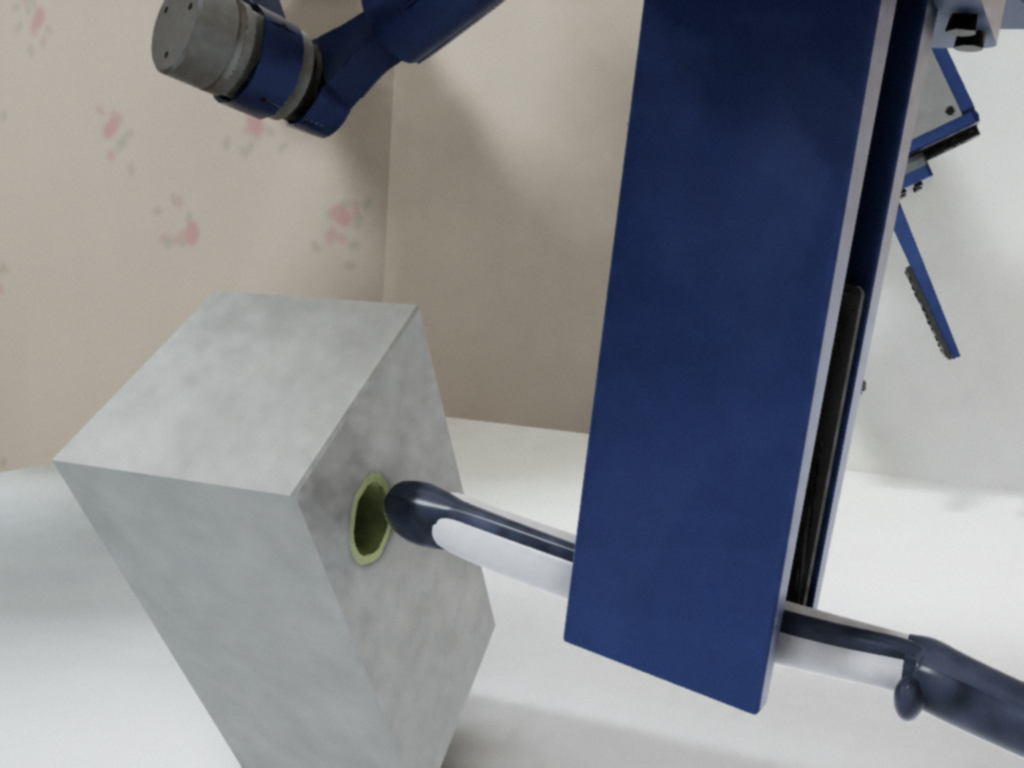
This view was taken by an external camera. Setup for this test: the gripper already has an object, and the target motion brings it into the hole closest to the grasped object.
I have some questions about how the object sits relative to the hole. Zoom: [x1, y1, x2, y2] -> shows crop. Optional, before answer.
[270, 390, 620, 740]
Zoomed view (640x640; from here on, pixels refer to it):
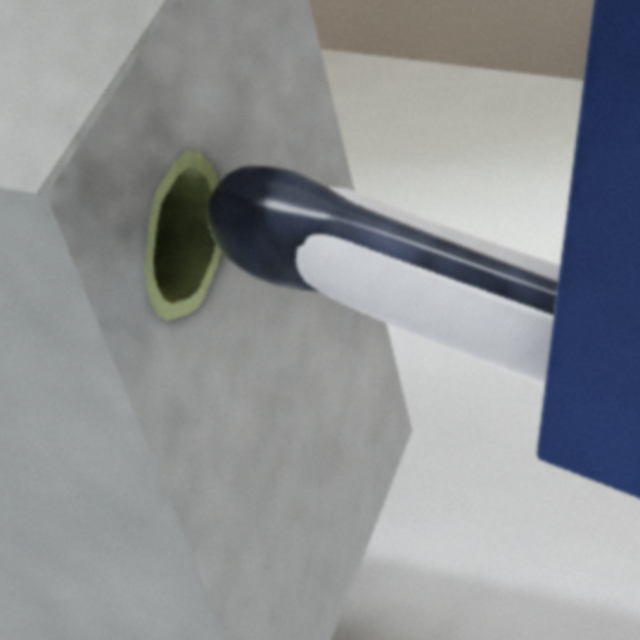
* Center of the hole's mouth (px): (186, 236)
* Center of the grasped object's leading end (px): (232, 211)
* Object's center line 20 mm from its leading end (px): (410, 268)
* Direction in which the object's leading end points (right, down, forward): [-0.82, -0.17, 0.54]
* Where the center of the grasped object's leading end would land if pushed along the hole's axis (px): (196, 205)
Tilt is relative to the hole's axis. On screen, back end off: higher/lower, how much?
Lower, 7°
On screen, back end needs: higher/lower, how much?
Higher, 7°
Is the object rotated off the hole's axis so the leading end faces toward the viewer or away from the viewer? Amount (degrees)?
13° away
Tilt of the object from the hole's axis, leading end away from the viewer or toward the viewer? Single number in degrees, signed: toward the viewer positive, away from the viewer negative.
-13
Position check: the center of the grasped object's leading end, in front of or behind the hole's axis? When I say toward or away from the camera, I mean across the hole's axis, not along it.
Behind
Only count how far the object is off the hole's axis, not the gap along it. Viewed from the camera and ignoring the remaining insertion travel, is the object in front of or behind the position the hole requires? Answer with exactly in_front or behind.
behind
